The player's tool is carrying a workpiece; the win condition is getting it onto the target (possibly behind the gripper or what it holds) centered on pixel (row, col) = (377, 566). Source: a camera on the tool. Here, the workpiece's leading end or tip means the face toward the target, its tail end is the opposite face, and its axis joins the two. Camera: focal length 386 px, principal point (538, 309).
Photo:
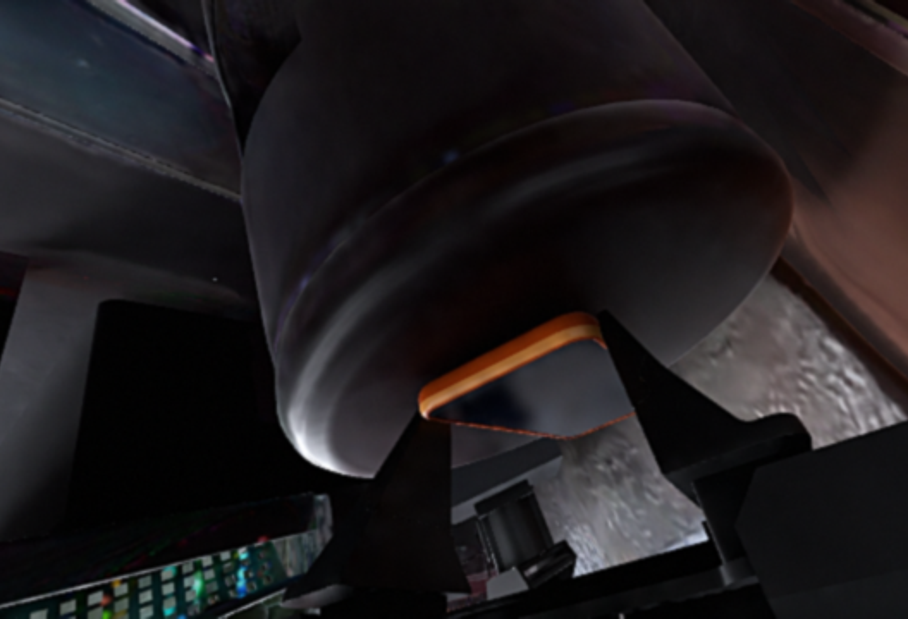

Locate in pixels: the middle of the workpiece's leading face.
(570, 385)
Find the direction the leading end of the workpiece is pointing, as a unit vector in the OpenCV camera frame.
[-0.28, -0.83, 0.48]
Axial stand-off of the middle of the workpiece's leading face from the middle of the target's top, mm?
11.3 mm
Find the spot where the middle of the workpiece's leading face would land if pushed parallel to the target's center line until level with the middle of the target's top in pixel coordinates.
(561, 368)
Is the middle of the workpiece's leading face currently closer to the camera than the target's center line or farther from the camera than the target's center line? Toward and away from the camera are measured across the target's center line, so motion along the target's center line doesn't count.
Closer
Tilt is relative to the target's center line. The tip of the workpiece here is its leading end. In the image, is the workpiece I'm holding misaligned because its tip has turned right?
Yes
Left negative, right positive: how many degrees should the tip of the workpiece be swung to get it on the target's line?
-7.6°
